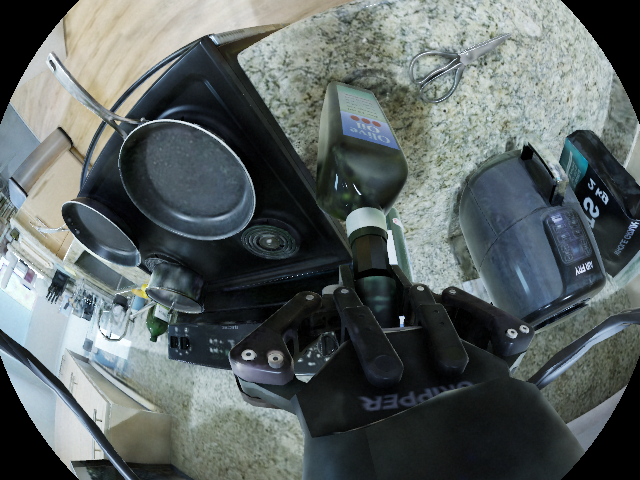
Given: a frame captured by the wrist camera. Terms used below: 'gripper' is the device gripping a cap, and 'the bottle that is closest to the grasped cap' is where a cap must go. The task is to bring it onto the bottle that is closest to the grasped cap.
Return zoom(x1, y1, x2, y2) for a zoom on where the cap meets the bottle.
zoom(330, 240, 430, 340)
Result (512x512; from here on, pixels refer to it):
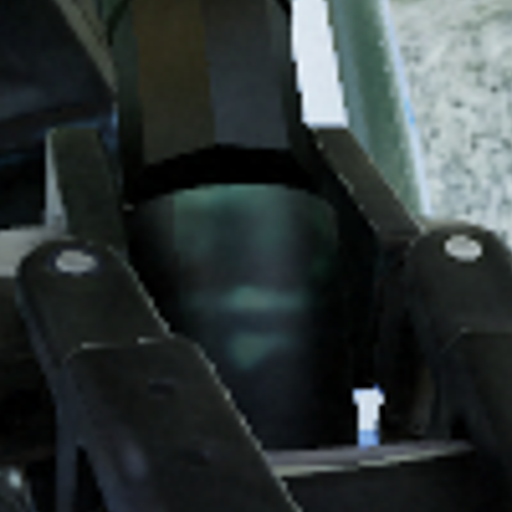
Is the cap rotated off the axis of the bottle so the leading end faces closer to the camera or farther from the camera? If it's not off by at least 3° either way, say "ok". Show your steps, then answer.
Leading end at [218, 232]
20 mm back along its center line: [230, 381]
If it were straight, that would be at [231, 378]
The difference has a component of 3.5 px farther from the camera
At about 2.49 px/mm, that's 3.5 / 2.49 = 1.4 mm
Its tail end leans asin(1.4 / 20) = 4° that way, so its leading end points closer to the camera
Final answer: Closer
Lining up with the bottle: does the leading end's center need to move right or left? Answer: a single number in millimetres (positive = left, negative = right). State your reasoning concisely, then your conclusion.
Leading end at [218, 232], bottle at [218, 191]
Gap along the axis ≈ 5.8 mm
Pushed straight on, it lands at [214, 192]
Its miss has a component of 4.0 px left
Scale that way ≈ 7.57 px/mm
Offset = 4.0 / 7.57 = 0.5 mm
Final answer: -0.5
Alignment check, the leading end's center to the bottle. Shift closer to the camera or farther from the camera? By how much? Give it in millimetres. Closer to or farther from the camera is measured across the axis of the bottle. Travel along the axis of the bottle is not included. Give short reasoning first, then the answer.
Leading end at [218, 232], bottle at [218, 191]
Gap along the axis ≈ 5.8 mm
Pushed straight on, it lands at [214, 192]
Its miss has a component of 1.2 px farther from the camera
Scale that way ≈ 3.43 px/mm
Offset = 1.2 / 3.43 = 0.3 mm
Final answer: Closer, 0.3 mm
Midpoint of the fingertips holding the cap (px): [195, 189]
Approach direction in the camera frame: [0.02, -0.80, 0.60]
